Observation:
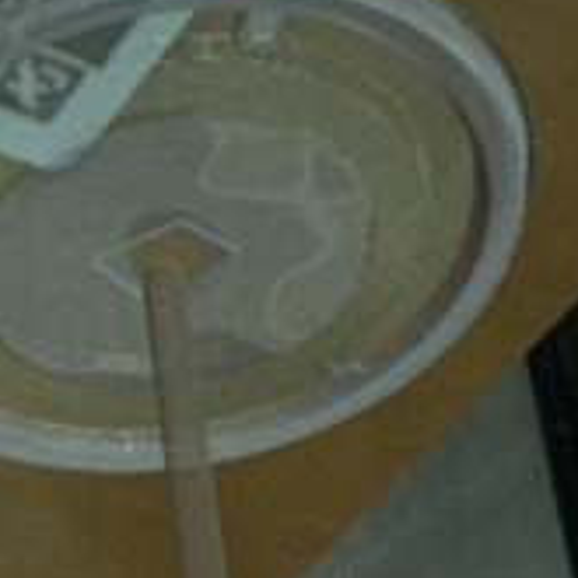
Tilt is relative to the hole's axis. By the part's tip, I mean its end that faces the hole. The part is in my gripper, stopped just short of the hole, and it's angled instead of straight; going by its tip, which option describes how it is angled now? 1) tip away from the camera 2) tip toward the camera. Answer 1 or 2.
1
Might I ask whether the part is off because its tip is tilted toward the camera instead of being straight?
No
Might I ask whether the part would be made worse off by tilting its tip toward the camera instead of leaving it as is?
No
